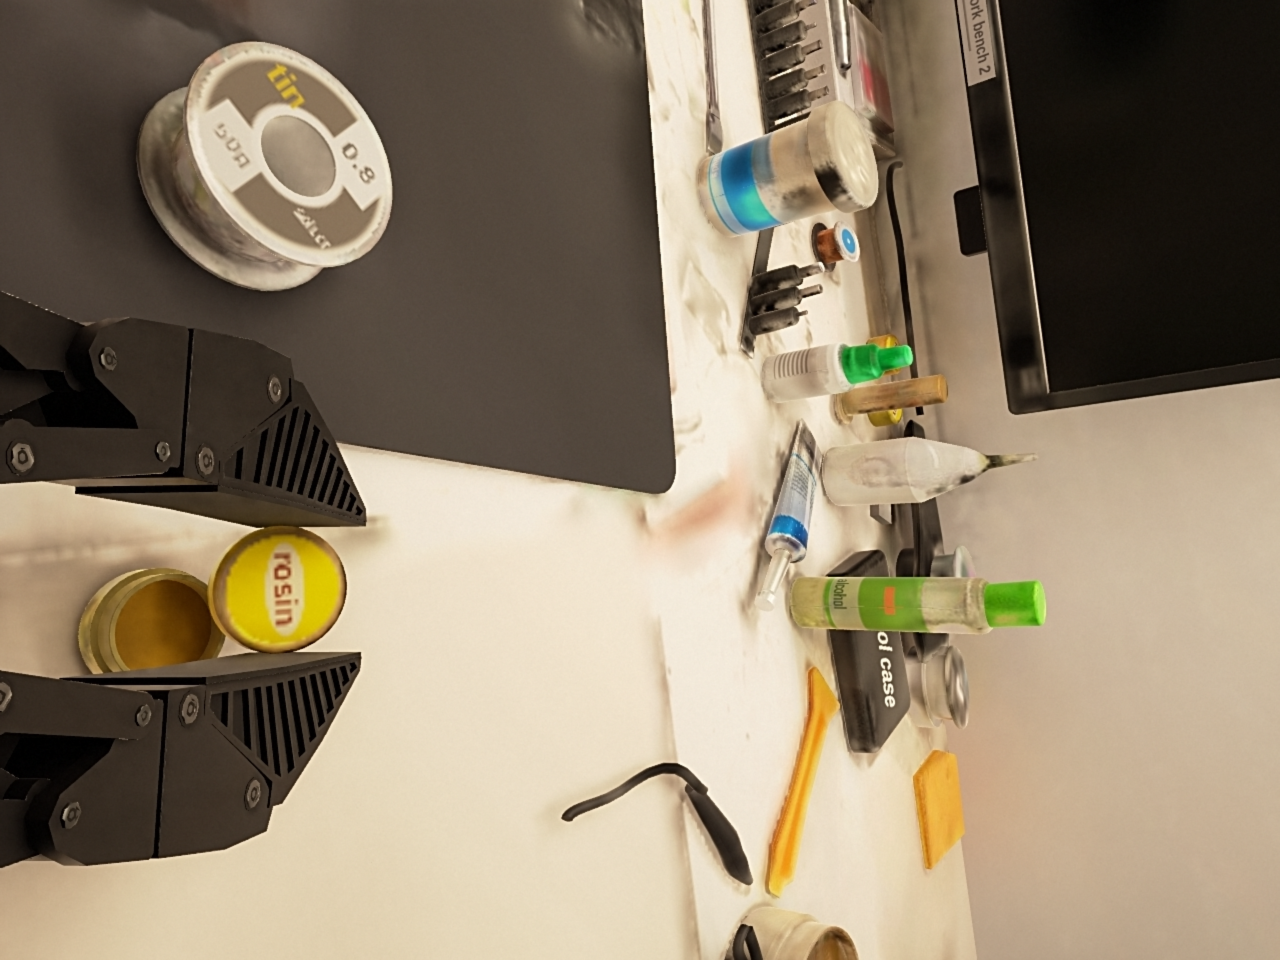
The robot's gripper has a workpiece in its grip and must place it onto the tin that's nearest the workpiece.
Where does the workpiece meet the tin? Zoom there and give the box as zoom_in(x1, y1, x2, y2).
zoom_in(0, 350, 400, 750)
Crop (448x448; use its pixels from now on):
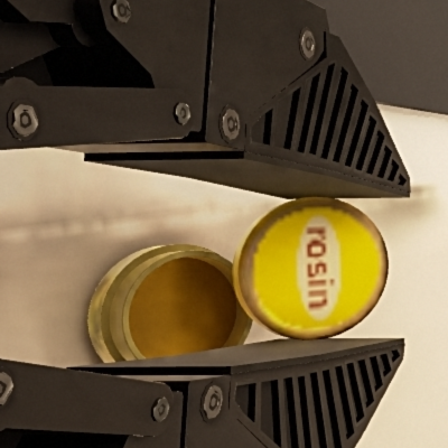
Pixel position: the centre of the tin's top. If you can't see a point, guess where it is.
(191, 313)
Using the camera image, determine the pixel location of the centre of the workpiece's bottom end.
(309, 268)
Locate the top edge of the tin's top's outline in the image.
(195, 249)
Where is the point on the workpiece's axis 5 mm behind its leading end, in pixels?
(314, 267)
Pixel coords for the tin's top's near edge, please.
(121, 316)
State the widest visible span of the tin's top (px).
136 px
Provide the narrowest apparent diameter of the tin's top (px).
122 px
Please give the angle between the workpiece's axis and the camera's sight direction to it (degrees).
12°
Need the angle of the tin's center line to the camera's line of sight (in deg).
23°
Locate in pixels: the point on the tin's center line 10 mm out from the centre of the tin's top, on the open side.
(213, 313)
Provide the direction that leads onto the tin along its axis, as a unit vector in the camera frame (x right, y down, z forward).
[-0.79, 0.11, 0.61]
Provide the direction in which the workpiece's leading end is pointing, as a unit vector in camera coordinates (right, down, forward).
[-0.58, 0.12, 0.81]
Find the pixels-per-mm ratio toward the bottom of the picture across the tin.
4.8
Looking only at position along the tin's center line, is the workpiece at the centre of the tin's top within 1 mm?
no
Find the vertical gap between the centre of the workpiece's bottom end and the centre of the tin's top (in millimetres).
17.8 mm
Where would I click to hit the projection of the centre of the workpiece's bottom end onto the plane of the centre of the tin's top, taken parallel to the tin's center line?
(267, 270)
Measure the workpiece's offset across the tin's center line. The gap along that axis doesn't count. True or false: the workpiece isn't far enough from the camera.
False
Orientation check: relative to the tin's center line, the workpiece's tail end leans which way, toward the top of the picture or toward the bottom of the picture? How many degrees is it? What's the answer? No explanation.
0°
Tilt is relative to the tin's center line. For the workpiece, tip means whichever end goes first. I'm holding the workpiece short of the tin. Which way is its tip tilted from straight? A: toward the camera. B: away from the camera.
B
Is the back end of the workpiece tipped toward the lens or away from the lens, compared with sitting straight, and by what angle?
Toward the lens, 17°
